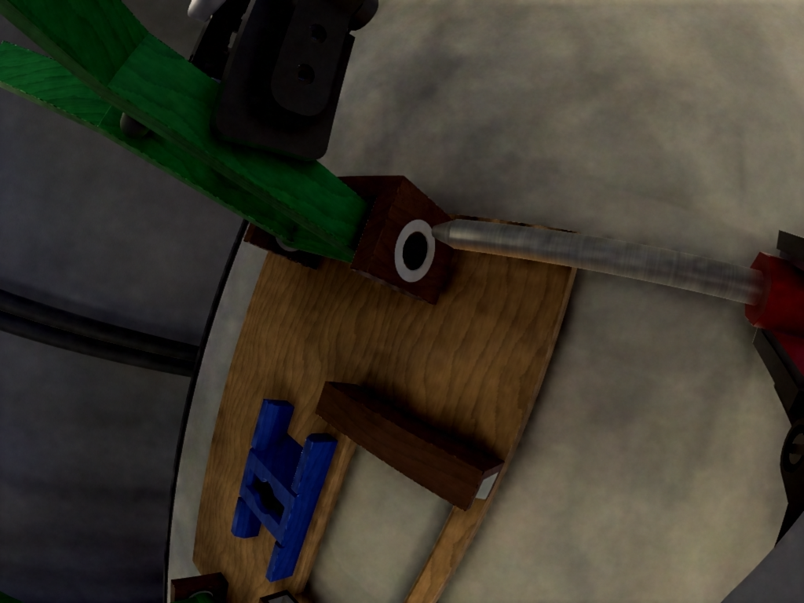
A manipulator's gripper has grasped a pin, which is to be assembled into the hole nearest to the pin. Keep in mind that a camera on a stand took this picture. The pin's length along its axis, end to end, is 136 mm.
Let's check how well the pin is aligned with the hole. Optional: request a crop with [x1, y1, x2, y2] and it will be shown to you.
[380, 180, 530, 330]
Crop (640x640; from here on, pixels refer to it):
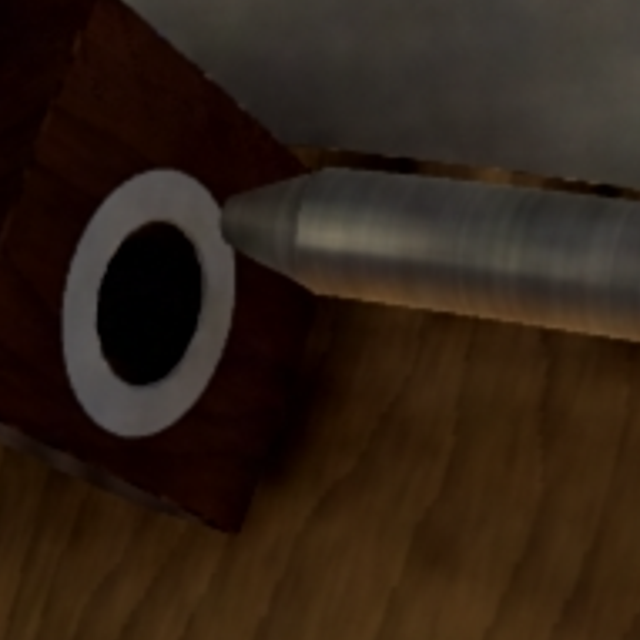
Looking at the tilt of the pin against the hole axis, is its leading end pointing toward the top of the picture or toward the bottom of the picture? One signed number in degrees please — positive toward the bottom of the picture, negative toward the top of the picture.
2
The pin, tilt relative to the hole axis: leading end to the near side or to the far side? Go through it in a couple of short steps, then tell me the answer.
Leading end at (229, 219)
20 mm back along its center line: (487, 250)
If it were straight, that would be at (474, 257)
The difference has a component of 14.5 px to the far side
At about 6.53 px/mm, that's 14.5 / 6.53 = 2.2 mm
Its rear end leans asin(2.2 / 20) = 6° that way, so its leading end points to the near side
Answer: Near side
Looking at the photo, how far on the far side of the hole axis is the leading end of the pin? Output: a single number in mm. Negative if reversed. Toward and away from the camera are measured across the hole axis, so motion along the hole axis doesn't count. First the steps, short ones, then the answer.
Leading end at (229, 219), hole at (151, 304)
Gap along the axis ≈ 7.8 mm
Pushed straight in, it lands at (146, 208)
Its miss has a component of 20.0 px to the near side
Scale that way ≈ 8.04 px/mm
Offset = 20.0 / 8.04 = 2.5 mm
Answer: -2.5
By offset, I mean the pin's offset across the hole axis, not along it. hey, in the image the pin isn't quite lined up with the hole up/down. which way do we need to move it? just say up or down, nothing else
down
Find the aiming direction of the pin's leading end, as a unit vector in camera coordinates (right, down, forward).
[-0.83, -0.19, 0.53]
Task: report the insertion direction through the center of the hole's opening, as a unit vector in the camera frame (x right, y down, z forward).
[-0.75, -0.23, 0.61]
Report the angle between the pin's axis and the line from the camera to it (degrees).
61
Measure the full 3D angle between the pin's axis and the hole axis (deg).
7
